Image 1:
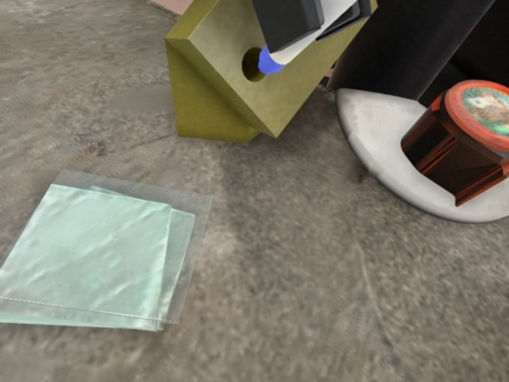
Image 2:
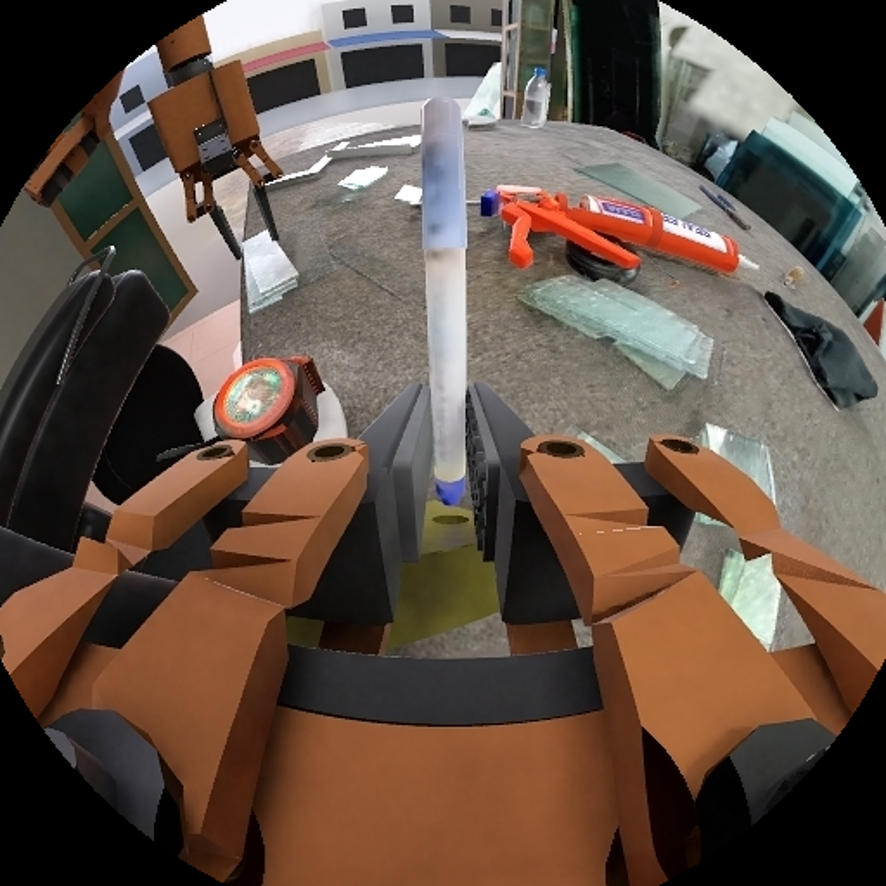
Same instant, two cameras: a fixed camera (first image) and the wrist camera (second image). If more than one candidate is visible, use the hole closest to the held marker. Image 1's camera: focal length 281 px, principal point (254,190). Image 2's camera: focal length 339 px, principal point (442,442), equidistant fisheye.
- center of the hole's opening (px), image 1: (255,65)
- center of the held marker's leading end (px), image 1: (265,66)
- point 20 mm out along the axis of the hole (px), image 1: (283,69)
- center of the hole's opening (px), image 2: (450,519)
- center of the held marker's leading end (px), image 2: (450,500)
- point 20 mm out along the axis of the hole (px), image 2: (450,467)
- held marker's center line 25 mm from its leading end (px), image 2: (449,444)
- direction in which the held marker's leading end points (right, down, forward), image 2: [0.03, 0.85, 0.53]
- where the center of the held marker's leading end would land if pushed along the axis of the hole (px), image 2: (450,519)
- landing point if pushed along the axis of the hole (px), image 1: (255,64)
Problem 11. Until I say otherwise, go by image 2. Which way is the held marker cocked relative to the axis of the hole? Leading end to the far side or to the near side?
far side
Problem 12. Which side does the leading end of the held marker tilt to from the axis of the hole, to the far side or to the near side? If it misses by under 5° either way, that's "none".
far side
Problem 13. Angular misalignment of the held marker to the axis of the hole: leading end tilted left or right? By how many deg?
0.5° right
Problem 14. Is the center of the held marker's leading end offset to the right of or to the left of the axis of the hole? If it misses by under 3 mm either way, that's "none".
none
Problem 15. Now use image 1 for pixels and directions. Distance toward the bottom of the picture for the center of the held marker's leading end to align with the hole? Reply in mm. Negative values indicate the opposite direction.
+0.1
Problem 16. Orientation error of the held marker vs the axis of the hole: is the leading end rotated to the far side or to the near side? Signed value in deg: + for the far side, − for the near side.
+10.5
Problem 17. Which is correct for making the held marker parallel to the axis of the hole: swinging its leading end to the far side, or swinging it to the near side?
near side
